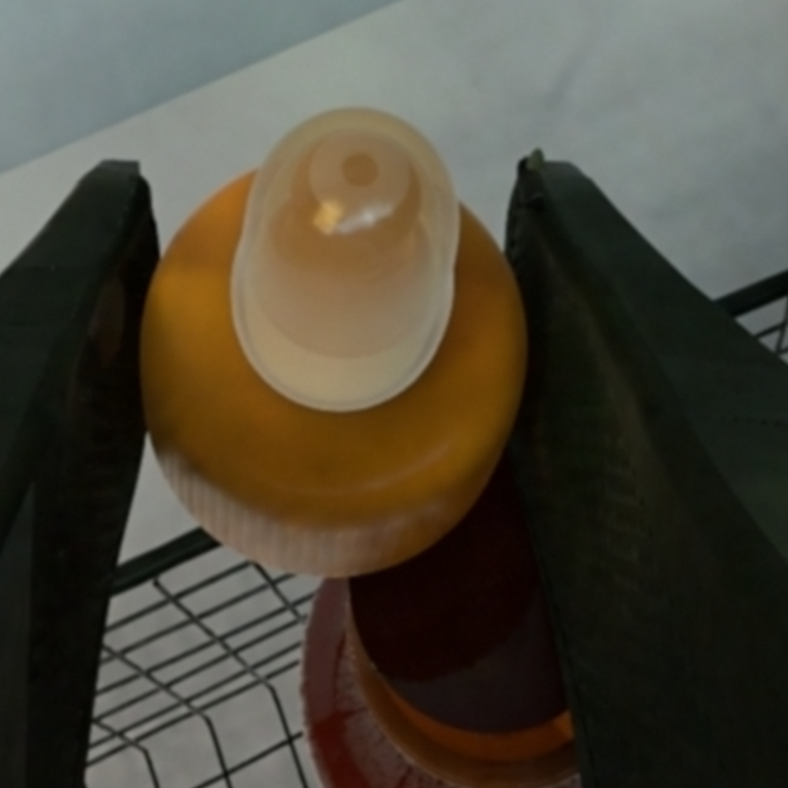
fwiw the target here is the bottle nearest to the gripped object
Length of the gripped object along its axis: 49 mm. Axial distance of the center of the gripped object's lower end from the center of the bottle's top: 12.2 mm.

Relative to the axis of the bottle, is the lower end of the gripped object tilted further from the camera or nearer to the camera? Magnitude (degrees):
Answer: 9° further
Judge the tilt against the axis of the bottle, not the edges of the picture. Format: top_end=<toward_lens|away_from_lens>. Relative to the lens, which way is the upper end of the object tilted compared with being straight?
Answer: top_end=toward_lens
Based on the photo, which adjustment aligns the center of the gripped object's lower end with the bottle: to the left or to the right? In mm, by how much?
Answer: 7.3 mm right
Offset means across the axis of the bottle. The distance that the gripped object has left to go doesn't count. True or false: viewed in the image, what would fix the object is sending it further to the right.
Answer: True
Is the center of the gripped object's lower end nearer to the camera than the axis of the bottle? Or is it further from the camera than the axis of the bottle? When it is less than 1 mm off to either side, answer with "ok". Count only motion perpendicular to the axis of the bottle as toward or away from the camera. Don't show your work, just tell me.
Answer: Further
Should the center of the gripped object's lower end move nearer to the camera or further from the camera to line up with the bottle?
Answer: Nearer
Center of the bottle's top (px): (484, 577)
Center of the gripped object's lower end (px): (326, 382)
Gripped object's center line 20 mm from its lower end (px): (333, 308)
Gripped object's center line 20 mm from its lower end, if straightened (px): (283, 283)
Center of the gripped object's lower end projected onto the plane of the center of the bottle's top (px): (347, 430)
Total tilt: 13°
